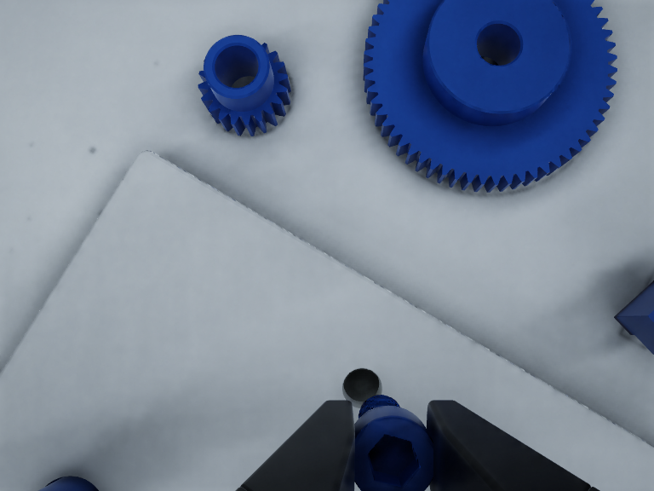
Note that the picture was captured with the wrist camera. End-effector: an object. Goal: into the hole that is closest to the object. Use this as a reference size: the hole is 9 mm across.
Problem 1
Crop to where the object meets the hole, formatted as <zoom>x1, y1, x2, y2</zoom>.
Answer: <zoom>310, 360, 440, 490</zoom>
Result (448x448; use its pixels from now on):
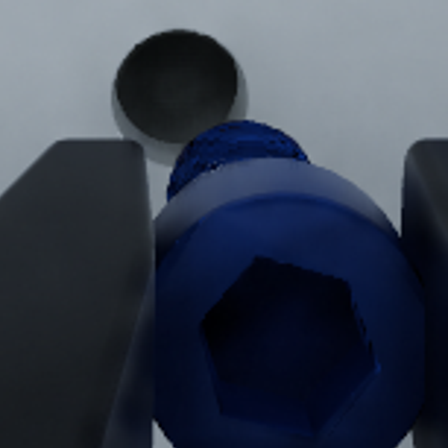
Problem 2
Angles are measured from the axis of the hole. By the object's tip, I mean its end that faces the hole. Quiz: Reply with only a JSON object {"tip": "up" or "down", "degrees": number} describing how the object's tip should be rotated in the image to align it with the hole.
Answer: {"tip": "down", "degrees": 5}
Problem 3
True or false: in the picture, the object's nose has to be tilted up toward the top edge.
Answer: False
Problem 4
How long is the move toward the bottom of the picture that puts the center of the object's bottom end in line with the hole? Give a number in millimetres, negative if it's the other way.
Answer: -2.5
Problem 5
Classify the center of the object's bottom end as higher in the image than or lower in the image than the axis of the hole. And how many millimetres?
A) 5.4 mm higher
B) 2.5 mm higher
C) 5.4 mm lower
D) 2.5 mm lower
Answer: D
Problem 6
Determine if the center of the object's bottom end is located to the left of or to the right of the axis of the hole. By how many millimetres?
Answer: Right, 2.9 mm
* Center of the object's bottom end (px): (241, 193)
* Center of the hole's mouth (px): (179, 98)
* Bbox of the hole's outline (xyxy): [112, 30, 246, 166]
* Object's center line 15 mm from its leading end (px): (262, 263)
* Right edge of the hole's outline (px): (247, 98)
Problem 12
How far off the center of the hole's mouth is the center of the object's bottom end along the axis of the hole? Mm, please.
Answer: Unclear from nearly end-on: probably 23 to 40 mm. A side view would settle it.
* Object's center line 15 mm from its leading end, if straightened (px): (254, 233)
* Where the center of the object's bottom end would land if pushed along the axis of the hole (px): (223, 135)
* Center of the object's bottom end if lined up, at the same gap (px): (188, 147)
